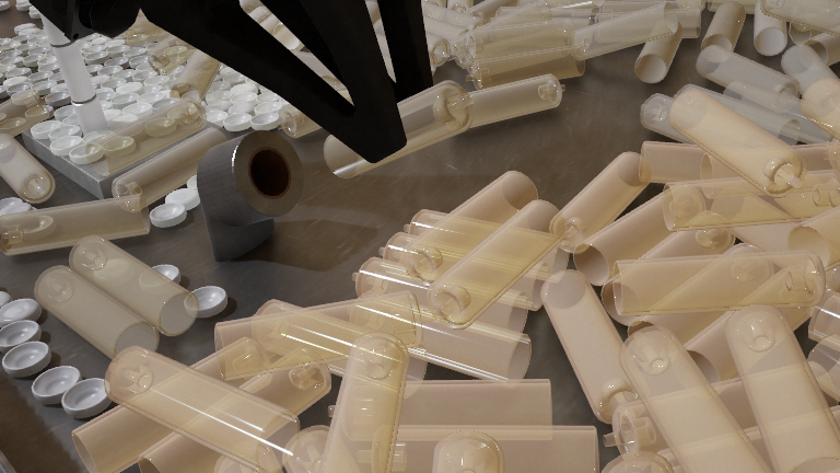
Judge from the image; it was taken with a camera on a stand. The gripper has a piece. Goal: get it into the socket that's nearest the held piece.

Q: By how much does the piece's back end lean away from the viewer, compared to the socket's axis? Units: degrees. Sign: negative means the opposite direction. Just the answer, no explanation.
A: -1
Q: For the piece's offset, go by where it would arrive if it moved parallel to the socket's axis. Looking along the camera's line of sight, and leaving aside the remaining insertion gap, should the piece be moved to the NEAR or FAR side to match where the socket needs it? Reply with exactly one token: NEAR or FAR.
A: NEAR
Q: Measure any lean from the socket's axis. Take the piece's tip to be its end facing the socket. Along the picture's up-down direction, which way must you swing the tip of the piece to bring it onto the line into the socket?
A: Upward
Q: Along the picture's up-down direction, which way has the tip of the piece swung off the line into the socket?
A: Downward
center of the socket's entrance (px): [270, 172]
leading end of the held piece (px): [341, 155]
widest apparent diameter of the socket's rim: 48 px
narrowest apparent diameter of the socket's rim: 37 px
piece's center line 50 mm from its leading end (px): [459, 103]
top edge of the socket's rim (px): [262, 150]
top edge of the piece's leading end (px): [332, 133]
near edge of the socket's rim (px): [251, 178]
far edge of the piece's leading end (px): [357, 150]
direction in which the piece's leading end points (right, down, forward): [-0.69, 0.21, 0.69]
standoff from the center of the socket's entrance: 2.6 cm
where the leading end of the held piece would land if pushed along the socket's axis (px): [288, 172]
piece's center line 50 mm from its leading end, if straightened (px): [466, 116]
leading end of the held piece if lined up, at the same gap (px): [322, 155]
